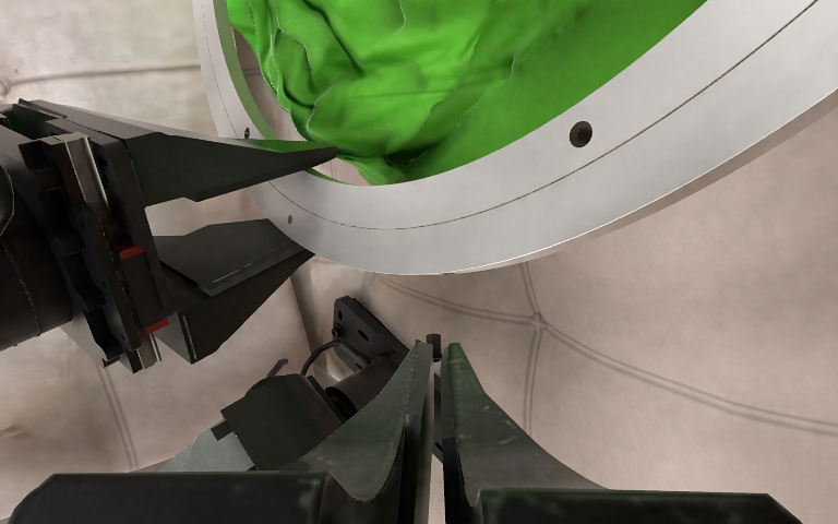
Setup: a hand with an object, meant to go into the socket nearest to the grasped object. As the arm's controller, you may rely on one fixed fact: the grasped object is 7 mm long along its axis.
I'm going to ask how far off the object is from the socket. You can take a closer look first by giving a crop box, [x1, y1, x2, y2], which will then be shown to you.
[370, 260, 490, 380]
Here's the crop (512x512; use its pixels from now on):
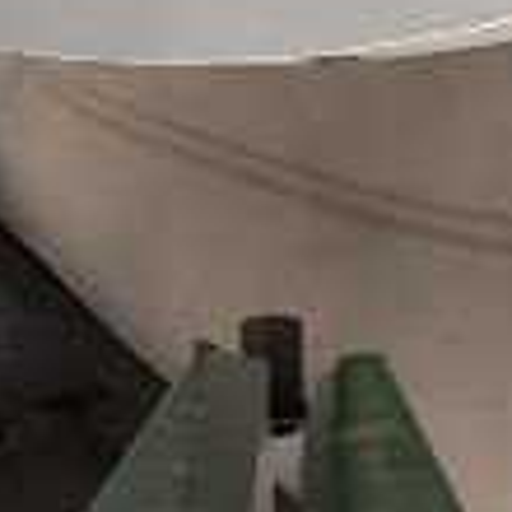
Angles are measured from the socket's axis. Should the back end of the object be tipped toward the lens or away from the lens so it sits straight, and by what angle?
Away from the lens, 23.3°
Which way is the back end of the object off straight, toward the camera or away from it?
Toward the camera, by 23.3°.
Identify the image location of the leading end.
[270, 325]
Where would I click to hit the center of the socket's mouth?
[333, 58]
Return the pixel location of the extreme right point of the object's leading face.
[302, 323]
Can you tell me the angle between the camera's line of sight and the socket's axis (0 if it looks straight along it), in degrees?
87.4
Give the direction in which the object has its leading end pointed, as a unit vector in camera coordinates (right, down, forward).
[-0.03, -0.89, 0.46]
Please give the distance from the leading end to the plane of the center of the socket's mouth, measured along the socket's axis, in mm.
17.4
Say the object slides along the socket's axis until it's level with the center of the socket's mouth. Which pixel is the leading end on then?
[259, 61]
